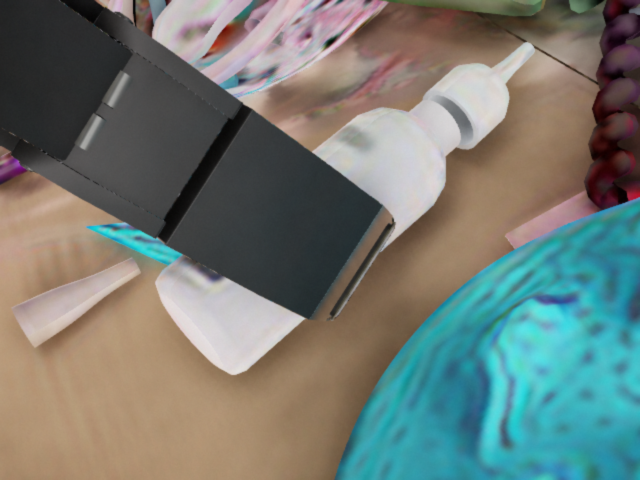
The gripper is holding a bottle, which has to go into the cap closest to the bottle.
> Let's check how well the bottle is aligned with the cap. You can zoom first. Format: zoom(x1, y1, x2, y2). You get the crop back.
zoom(340, 30, 520, 210)
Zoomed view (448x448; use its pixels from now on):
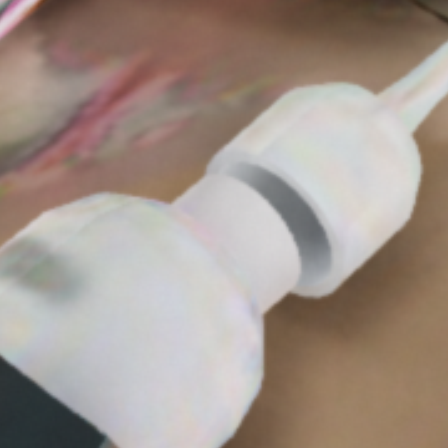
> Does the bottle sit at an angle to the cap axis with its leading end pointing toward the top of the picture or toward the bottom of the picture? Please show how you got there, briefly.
Leading end at (246, 234)
20 mm back along its center line: (118, 341)
If it were straight, that would be at (121, 347)
The difference has a component of 6.4 px toward the top of the picture
At about 9.47 px/mm, that's 6.4 / 9.47 = 0.7 mm
Its rear end leans asin(0.7 / 20) = 2° that way, so its leading end points toward the bottom of the picture
So: down
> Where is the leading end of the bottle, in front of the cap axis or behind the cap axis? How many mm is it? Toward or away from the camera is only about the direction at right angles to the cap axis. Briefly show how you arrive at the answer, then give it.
Leading end at (246, 234), cap at (272, 225)
Gap along the axis ≈ 3.9 mm
Pushed straight in, it lands at (269, 213)
Its miss has a component of 5.5 px toward the viewer
Scale that way ≈ 4.73 px/mm
Offset = 5.5 / 4.73 = 1.2 mm
So: 1.2 mm in front
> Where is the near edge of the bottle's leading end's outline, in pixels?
(274, 208)
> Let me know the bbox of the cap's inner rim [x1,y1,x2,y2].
[214, 161, 332, 286]
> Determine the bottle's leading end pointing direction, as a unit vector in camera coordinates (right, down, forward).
[0.72, -0.61, 0.33]
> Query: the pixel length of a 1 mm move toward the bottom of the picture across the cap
9.1
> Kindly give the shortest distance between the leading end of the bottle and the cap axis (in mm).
1.6
